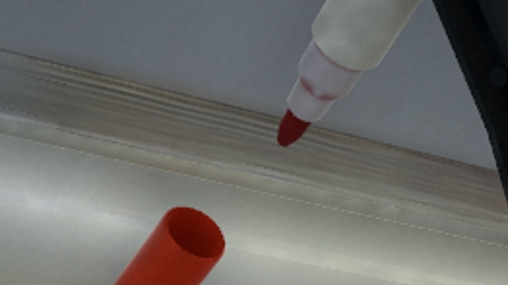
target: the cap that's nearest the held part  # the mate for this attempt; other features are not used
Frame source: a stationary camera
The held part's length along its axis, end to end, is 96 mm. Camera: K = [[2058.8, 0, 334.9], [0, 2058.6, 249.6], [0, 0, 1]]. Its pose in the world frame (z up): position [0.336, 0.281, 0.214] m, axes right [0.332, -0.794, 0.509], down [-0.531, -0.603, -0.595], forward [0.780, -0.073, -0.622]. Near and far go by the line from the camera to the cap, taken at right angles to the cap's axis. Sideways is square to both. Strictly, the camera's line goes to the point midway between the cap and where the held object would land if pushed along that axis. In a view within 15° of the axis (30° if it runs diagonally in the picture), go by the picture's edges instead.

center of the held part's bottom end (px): (281, 144)
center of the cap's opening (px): (195, 233)
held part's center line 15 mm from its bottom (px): (328, 71)
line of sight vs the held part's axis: 55 deg
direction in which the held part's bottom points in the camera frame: [-0.45, 0.66, 0.60]
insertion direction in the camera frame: [-0.51, 0.59, 0.62]
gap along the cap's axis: 20.7 mm
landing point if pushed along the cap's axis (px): (213, 230)
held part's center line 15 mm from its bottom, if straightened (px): (334, 77)
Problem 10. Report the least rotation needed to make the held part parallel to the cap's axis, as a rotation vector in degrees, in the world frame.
[5, -2, 0]
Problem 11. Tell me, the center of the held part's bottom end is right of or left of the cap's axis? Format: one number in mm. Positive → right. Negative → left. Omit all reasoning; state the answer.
2.0
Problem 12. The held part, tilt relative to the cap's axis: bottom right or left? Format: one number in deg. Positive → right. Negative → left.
5
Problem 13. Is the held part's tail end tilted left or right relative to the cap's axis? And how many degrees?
5 deg left
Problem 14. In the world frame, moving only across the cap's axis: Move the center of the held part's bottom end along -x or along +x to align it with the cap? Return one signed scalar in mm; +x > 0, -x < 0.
-3.2
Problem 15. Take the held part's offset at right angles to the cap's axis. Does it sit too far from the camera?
Yes.
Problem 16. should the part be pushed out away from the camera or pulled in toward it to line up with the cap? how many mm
pulled in toward the camera, 3.2 mm
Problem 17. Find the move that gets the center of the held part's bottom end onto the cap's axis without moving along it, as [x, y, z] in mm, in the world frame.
[-3.2, 2.0, 0.0]
